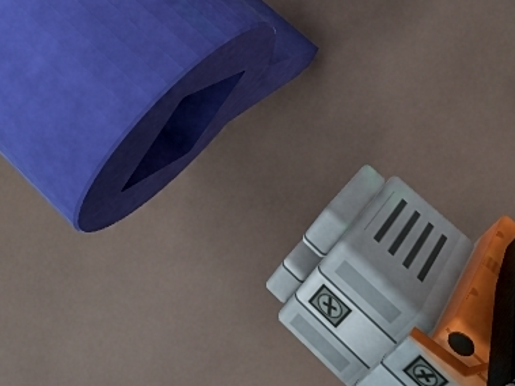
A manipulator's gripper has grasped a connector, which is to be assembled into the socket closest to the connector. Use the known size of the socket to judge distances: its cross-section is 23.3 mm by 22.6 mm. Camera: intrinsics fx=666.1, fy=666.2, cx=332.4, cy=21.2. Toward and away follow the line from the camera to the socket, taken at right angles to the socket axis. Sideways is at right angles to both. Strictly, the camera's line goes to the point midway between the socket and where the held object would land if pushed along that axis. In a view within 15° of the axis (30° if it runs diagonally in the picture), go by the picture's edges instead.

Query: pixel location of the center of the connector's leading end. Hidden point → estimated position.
[315, 223]
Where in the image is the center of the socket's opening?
[186, 128]
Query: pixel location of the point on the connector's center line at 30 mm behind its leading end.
[455, 352]
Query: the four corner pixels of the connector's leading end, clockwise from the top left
[367, 160], [308, 235], [262, 286], [324, 208]
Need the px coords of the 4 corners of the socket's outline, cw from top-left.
[182, 97], [246, 69], [189, 152], [119, 193]
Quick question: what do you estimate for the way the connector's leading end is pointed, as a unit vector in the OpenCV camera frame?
[-0.75, -0.63, 0.20]
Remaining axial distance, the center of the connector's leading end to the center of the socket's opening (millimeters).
29.5 mm
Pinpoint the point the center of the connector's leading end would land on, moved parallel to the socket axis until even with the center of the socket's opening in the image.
[191, 109]
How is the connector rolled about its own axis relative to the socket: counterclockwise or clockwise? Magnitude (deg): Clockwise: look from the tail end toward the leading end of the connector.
Counterclockwise, 11.5°
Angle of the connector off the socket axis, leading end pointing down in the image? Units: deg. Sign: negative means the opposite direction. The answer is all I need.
-0.2
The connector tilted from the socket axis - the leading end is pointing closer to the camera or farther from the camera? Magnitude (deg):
Farther, 0.9°
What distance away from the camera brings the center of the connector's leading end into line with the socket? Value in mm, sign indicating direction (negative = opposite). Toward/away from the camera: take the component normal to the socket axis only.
+6.9
